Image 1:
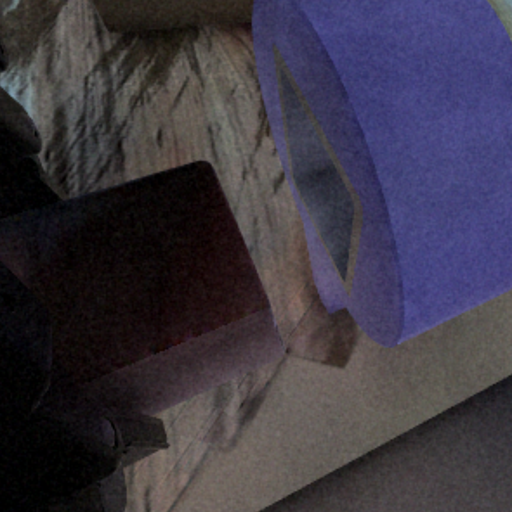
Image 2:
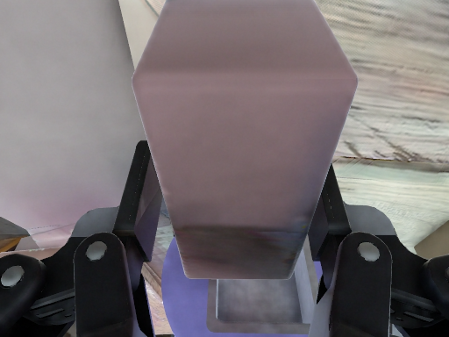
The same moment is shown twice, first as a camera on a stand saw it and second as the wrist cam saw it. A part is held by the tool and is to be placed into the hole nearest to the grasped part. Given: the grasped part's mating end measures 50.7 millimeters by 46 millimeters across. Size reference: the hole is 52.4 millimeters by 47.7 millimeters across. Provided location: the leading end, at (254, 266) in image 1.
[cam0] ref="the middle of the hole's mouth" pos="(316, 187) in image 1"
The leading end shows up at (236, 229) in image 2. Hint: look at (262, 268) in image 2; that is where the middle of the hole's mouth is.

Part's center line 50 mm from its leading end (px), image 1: (64, 337)
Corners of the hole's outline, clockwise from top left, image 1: (279, 62), (355, 203), (345, 284), (293, 178)

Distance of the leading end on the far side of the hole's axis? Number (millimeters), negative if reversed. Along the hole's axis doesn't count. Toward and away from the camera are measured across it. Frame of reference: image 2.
+5.5

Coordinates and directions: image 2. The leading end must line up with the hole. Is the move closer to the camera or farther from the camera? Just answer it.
Closer
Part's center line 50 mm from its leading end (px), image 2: (240, 156)
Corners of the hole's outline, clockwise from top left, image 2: (218, 225), (299, 226), (317, 323), (215, 322)

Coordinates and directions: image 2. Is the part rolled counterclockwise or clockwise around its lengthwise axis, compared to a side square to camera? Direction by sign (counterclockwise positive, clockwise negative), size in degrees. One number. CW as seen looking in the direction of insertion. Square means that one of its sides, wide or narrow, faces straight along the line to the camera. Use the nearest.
+3.4
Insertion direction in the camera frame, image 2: [0.01, 0.69, 0.73]

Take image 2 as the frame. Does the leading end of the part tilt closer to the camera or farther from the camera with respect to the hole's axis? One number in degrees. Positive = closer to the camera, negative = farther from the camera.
-0.6

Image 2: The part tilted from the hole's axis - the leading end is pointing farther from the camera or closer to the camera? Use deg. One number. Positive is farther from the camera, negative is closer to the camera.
+0.6
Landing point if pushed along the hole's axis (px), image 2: (235, 255)

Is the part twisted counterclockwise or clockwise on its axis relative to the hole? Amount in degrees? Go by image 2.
Counterclockwise, 0.3°
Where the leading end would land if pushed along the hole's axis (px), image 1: (334, 236)
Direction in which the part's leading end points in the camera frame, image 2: [0.01, 0.68, 0.73]
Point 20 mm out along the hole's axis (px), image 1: (252, 209)
